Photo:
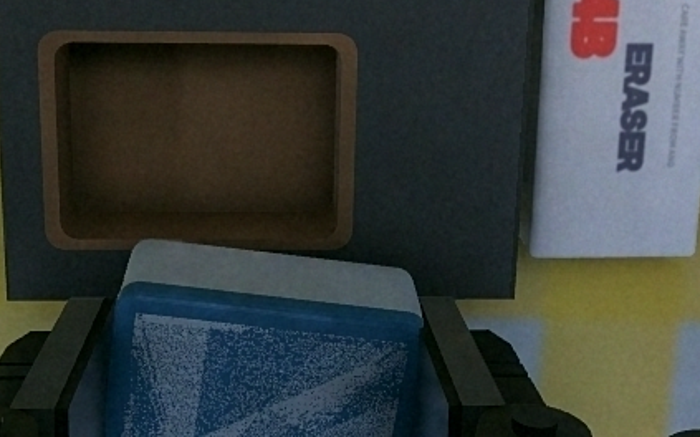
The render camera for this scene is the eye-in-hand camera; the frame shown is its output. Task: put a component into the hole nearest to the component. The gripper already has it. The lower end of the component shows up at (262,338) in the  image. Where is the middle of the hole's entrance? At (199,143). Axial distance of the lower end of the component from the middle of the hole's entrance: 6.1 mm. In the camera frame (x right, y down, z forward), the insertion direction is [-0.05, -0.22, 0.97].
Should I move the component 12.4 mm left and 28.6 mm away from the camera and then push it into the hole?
Not yet. That move goes the wrong way. Roll the component 7° counterclockwise, as seen from its back end. Move the component 12.4 mm left and 28.6 mm towards the camera. Then push it straight in.

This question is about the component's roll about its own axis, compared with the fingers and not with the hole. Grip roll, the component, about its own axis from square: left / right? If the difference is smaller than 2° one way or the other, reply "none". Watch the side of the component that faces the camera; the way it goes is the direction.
right

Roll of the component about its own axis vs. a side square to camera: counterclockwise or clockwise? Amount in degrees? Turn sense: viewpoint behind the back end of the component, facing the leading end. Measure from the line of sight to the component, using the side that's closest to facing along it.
7° clockwise

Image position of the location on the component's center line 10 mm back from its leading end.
(261,374)

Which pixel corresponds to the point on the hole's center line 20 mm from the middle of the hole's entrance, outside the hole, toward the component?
(189,190)

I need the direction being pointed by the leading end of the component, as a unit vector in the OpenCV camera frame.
[-0.04, -0.25, 0.97]

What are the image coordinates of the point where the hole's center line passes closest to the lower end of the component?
(196,156)

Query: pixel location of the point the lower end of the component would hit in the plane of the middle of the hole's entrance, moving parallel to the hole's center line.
(262,318)
